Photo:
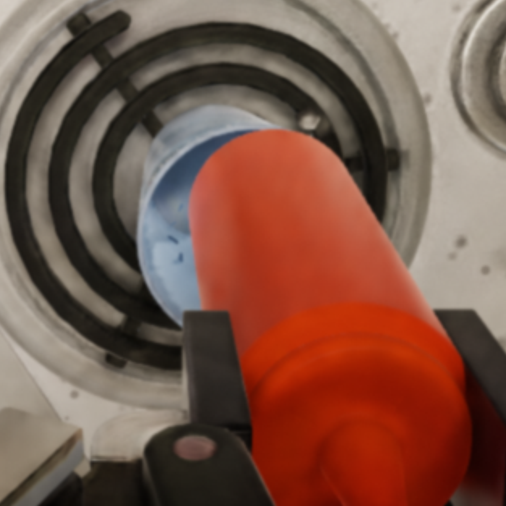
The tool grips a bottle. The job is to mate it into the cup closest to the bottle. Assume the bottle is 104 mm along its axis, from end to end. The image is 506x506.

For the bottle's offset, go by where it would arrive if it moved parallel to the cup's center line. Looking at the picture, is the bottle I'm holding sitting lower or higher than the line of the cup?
higher
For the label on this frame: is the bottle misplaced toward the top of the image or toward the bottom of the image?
Top
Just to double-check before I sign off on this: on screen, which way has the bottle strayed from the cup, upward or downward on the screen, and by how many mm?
Upward, 9.0 mm
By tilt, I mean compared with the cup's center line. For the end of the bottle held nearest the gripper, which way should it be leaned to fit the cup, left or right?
right
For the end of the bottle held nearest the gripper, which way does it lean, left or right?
left
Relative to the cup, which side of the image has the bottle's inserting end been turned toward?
Right
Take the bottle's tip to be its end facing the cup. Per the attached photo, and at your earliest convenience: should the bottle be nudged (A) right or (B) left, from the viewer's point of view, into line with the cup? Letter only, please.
B
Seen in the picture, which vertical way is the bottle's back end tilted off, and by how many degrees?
Down, 8°
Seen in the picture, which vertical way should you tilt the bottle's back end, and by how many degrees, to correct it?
Up, 8°
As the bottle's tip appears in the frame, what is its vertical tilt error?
Tip tilted up
